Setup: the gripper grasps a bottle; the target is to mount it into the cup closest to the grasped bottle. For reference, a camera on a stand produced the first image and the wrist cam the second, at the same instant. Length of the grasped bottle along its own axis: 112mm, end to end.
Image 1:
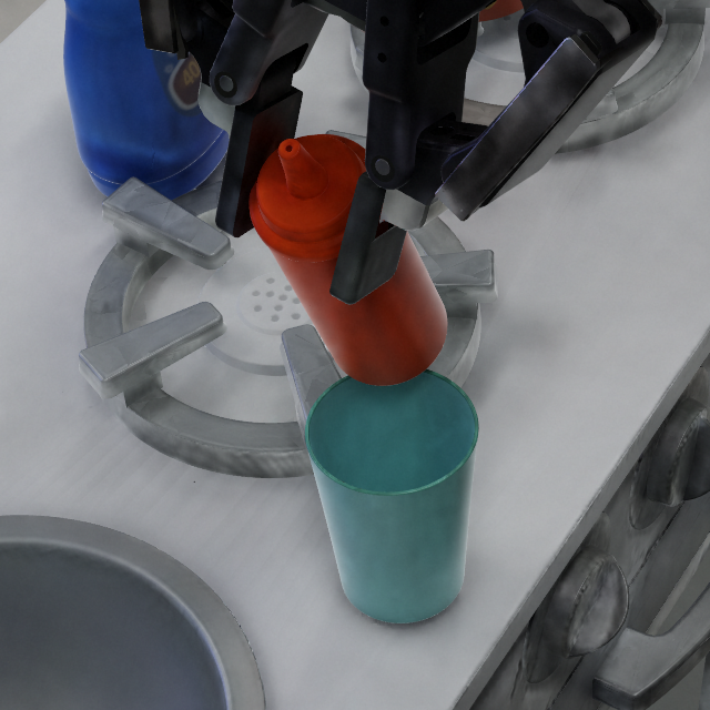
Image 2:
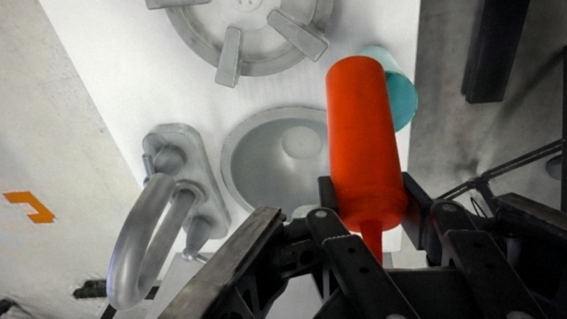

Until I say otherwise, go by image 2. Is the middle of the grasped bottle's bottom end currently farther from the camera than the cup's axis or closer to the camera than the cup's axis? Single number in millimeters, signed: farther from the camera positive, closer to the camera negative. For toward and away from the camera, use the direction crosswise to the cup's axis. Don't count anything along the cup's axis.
-27.3

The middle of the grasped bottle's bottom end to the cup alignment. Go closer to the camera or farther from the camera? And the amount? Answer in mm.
27.3 mm farther

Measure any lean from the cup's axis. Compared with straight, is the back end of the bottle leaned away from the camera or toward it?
Away from the camera

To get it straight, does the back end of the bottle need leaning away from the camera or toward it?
Toward the camera

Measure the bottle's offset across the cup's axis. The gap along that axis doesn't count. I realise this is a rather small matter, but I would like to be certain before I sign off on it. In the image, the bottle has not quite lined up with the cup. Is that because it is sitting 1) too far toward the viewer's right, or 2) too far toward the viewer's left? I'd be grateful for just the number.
2

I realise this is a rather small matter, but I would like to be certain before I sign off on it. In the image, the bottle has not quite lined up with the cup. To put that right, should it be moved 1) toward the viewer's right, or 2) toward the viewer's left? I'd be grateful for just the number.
1
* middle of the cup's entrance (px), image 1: (391, 428)
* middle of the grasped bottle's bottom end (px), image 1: (388, 331)
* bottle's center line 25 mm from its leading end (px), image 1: (368, 294)
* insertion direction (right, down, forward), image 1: [0.06, 0.68, 0.73]
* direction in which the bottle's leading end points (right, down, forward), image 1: [0.23, 0.39, 0.89]
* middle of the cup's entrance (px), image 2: (379, 106)
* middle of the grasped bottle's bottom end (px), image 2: (354, 77)
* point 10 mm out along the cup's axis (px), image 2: (380, 113)
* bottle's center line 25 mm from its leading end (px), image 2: (357, 109)
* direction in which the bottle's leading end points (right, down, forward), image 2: [0.04, -0.85, 0.53]
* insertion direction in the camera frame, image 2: [0.12, -0.59, 0.80]
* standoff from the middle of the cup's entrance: 8.3 mm
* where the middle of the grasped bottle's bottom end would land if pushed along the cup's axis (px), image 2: (353, 72)
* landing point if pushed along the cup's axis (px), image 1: (389, 350)

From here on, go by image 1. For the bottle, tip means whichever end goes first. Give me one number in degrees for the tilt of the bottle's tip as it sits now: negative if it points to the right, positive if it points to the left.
-10.8°

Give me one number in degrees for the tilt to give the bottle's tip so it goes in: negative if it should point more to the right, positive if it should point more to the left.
+10.8°
